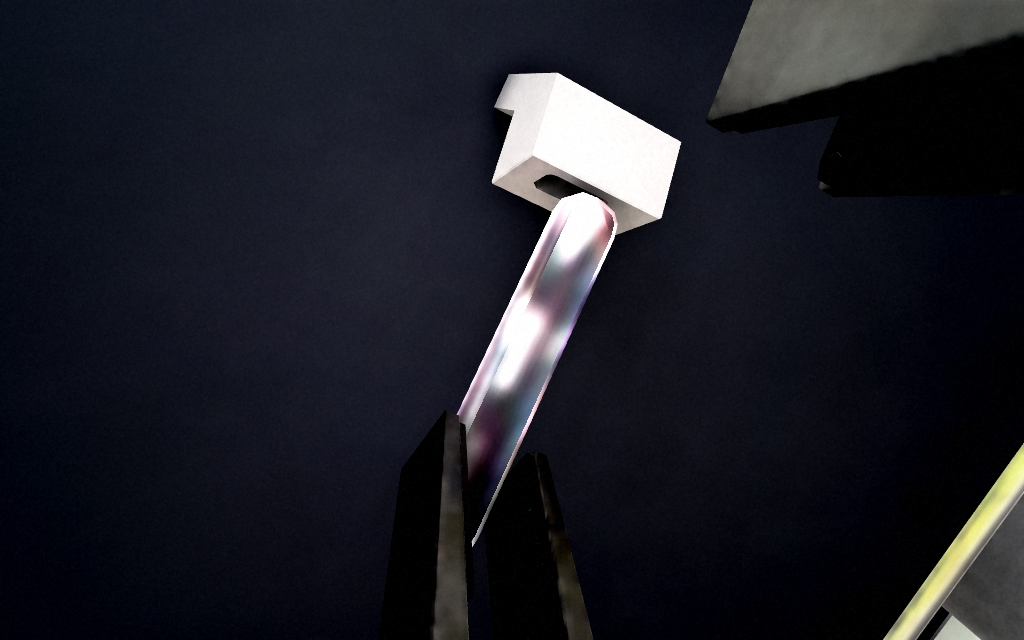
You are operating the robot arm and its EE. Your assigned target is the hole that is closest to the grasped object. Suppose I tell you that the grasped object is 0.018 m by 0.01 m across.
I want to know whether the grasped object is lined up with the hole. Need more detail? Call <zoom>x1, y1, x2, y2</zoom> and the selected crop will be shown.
<zoom>330, 60, 710, 440</zoom>
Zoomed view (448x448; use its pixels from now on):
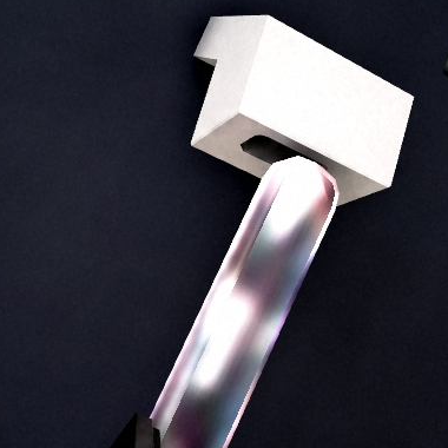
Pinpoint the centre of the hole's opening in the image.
[283, 157]
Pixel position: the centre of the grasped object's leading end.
[312, 165]
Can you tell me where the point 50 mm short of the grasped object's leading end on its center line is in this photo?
[224, 354]
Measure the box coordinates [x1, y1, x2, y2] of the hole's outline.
[239, 135, 326, 178]
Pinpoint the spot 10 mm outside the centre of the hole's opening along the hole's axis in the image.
[272, 194]
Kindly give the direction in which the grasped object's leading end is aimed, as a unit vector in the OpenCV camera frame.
[0.42, -0.90, 0.14]
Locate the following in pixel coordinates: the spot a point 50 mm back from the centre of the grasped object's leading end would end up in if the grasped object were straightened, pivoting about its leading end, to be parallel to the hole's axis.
[255, 363]
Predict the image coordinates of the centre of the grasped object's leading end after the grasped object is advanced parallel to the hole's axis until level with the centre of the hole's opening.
[315, 154]
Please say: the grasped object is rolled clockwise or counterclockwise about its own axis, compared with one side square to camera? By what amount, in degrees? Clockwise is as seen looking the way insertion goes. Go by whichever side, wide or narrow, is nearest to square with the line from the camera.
clockwise, 23 degrees
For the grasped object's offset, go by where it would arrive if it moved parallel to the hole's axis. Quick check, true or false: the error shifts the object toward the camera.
True
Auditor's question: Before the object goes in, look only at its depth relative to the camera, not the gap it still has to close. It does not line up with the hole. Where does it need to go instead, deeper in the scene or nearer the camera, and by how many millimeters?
Deeper in the scene, 7.2 mm
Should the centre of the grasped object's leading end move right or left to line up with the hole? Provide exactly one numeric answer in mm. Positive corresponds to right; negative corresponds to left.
-7.3
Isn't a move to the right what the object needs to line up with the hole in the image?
No
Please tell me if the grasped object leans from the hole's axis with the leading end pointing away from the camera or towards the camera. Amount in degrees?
towards, 4 degrees
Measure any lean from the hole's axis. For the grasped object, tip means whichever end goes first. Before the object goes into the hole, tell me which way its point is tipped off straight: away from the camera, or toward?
Toward
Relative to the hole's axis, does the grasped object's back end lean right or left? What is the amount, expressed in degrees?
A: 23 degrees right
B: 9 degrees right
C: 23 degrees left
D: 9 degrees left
D
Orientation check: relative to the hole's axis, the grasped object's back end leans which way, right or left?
left
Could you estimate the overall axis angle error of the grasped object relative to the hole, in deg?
9 degrees
